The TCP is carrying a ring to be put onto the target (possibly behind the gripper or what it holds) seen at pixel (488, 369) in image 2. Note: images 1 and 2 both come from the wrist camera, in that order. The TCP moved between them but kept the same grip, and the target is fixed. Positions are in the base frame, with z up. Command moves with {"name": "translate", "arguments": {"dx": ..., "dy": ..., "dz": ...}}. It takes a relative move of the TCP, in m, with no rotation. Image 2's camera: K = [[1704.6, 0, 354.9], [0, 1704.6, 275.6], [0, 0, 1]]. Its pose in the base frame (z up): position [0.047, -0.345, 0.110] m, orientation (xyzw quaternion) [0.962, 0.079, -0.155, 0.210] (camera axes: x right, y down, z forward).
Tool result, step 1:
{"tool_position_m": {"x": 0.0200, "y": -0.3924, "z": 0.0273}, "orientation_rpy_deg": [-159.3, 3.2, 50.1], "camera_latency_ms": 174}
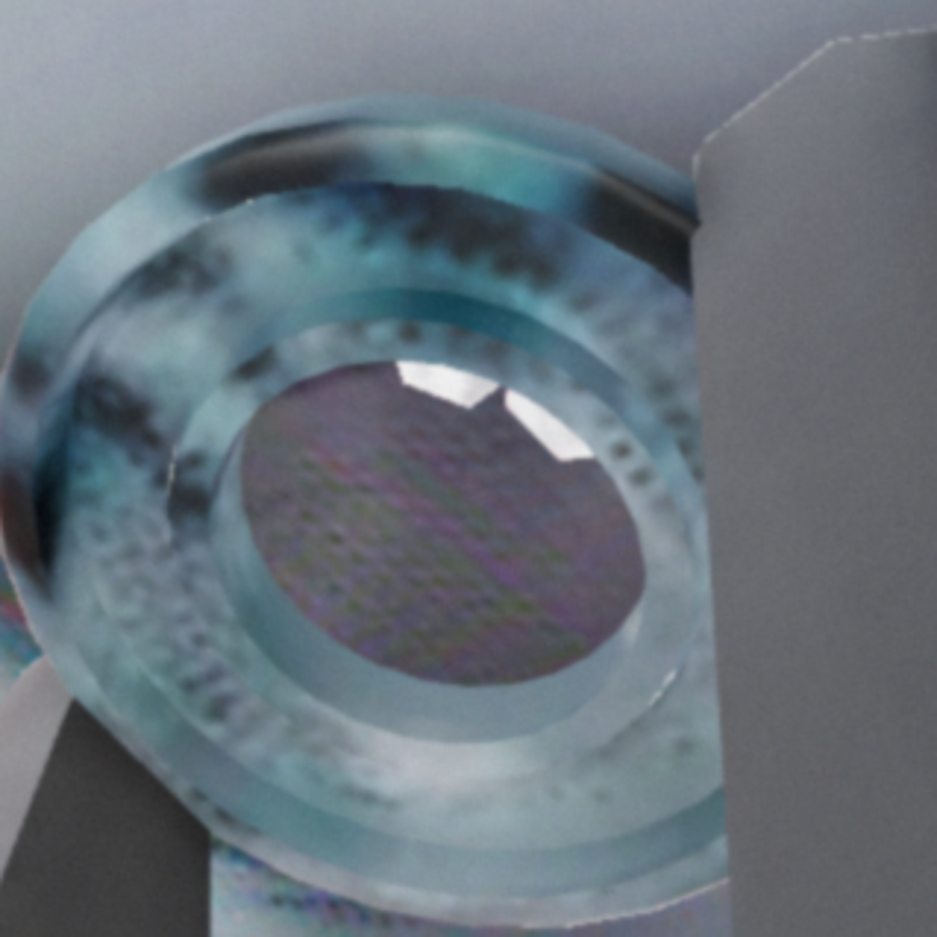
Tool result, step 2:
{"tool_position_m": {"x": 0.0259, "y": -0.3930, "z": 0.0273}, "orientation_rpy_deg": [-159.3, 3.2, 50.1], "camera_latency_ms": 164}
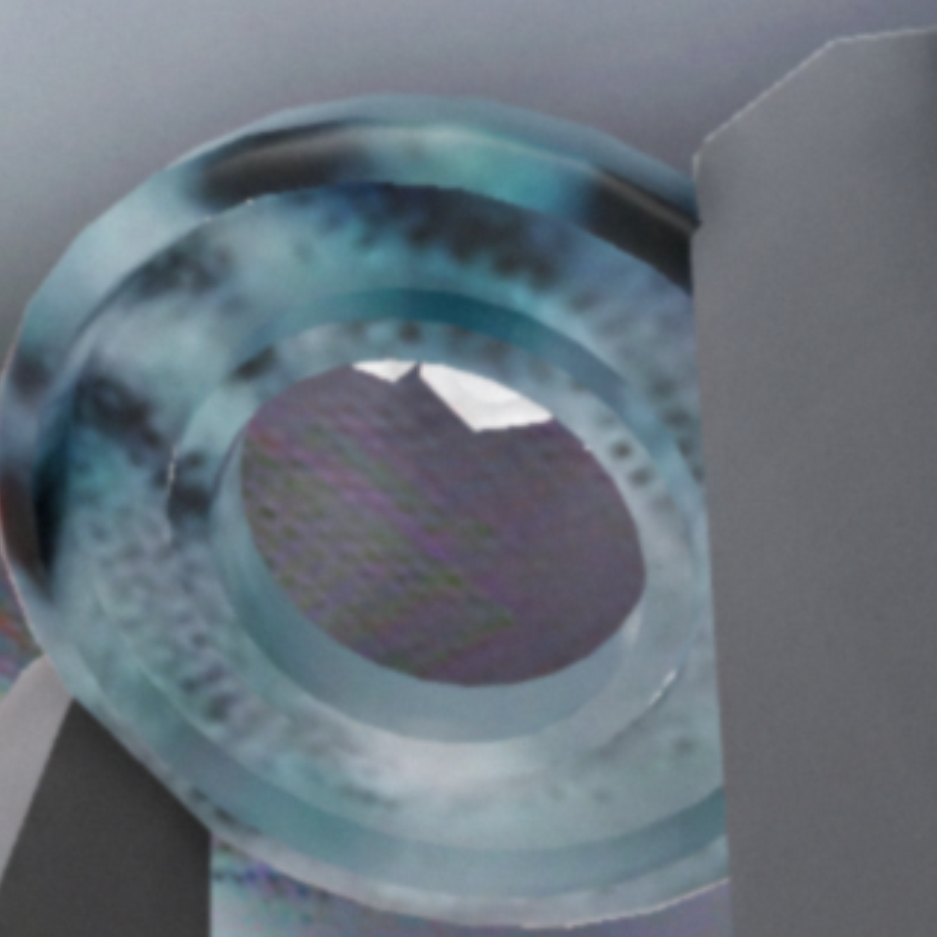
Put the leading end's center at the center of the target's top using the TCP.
{"name": "translate", "arguments": {"dx": -0.0026, "dy": -0.0017, "dz": -0.0197}}
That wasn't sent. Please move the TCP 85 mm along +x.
{"name": "translate", "arguments": {"dx": 0.0850, "dy": 0.0000, "dz": 0.0000}}
